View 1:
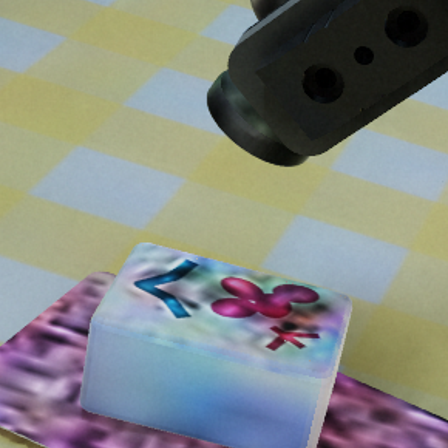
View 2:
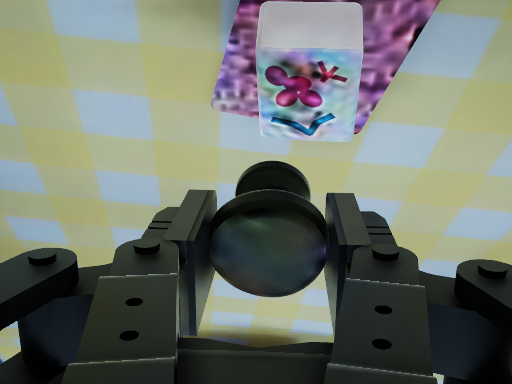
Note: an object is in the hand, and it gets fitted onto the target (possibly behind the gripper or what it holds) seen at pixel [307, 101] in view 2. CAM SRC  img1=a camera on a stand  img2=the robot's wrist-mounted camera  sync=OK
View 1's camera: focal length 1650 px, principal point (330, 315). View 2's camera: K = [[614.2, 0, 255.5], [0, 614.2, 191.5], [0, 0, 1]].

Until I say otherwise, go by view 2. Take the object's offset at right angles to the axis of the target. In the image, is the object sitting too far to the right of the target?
No
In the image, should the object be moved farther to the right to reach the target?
Yes
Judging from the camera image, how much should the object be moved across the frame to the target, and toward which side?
8.2 mm toward the right
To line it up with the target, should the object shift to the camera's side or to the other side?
the camera's side
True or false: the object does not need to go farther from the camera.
True
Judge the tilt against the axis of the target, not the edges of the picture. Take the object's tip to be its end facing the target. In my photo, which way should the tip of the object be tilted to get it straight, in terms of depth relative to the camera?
Toward the camera
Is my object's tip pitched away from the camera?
Yes.
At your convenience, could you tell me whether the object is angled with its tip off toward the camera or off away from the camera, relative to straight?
Away
